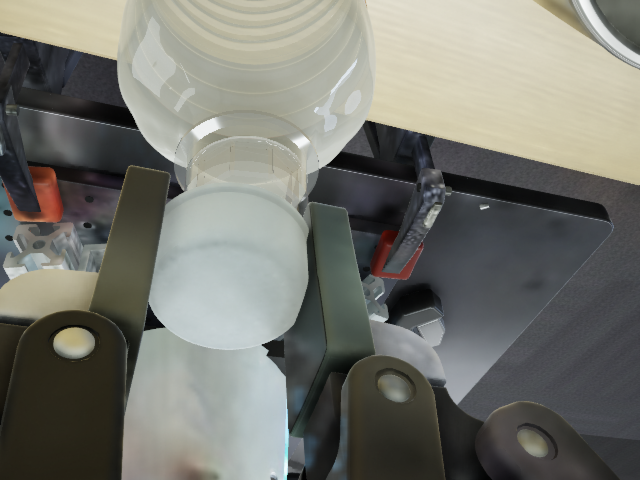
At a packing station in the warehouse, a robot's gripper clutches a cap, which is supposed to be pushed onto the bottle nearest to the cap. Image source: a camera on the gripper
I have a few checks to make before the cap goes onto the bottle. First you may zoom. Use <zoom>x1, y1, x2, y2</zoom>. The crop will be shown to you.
<zoom>90, 90, 410, 410</zoom>
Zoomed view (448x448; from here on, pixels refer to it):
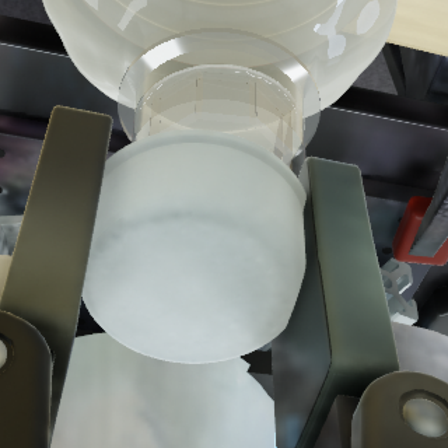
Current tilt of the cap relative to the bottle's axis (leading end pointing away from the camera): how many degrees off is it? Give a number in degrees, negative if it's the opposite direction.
11
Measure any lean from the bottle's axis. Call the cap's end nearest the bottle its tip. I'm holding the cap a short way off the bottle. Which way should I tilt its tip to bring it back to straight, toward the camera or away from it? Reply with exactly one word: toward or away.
toward
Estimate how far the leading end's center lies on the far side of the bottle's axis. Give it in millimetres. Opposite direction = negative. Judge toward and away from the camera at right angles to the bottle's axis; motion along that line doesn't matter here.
-6.8
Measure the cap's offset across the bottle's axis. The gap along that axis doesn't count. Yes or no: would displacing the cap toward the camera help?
No
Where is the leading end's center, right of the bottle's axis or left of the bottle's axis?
left
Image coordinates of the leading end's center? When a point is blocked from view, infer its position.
[197, 224]
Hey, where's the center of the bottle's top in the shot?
[218, 165]
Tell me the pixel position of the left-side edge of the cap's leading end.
[80, 220]
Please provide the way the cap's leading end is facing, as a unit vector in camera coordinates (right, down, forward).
[-0.07, -0.61, 0.79]
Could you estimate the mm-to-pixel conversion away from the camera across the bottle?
4.8
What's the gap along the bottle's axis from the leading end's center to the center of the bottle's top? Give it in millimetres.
16.9 mm
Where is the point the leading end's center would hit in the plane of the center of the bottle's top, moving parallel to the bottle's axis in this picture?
[201, 130]
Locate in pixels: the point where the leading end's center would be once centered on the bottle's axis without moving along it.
[216, 258]
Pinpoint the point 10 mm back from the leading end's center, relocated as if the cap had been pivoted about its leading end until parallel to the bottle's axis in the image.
[194, 288]
